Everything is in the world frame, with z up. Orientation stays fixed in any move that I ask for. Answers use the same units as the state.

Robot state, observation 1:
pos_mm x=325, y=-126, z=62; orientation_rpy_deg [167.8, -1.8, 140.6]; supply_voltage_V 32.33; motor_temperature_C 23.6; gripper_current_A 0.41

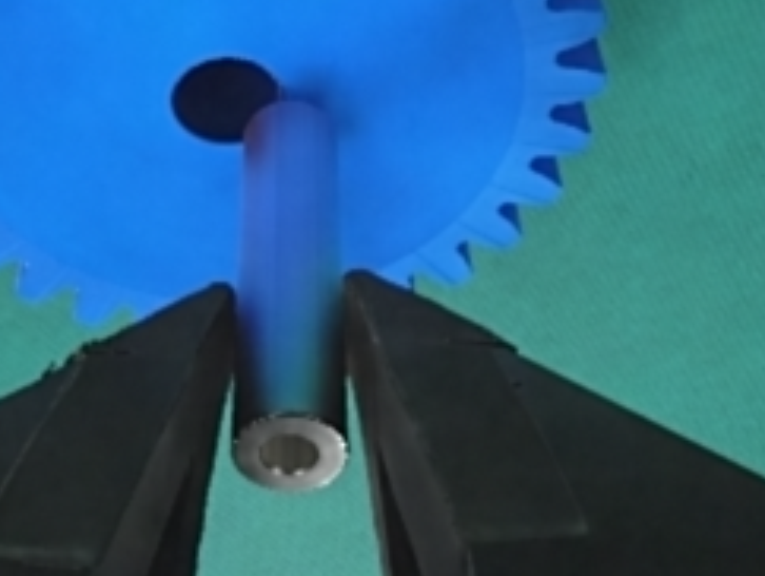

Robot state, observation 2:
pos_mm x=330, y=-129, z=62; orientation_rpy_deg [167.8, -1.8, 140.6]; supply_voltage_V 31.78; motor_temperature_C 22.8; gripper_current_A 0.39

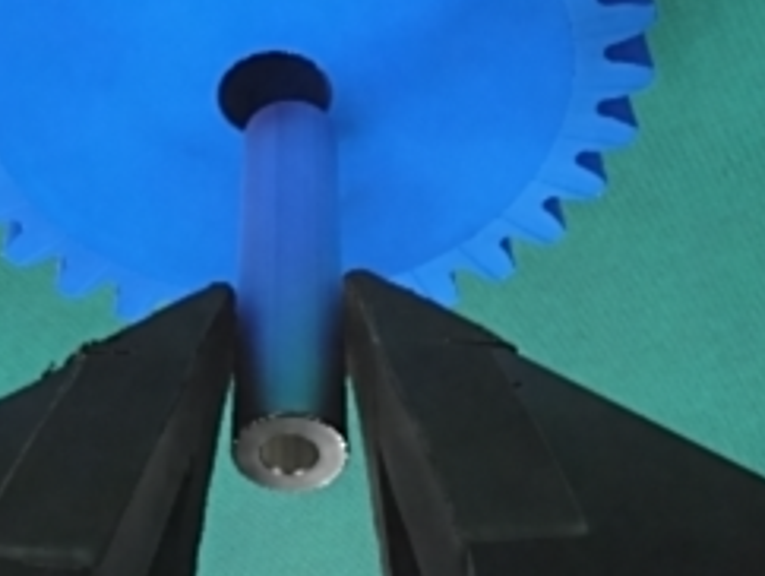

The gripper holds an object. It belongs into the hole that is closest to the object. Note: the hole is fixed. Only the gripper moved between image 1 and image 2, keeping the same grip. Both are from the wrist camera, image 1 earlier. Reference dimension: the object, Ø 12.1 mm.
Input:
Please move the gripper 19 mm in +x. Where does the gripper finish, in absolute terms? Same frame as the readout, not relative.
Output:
x=349, y=-129, z=62
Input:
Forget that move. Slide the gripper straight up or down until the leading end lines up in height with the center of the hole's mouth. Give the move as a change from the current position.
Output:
x=0, y=0, z=-4
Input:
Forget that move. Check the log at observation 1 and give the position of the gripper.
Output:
x=325, y=-126, z=62
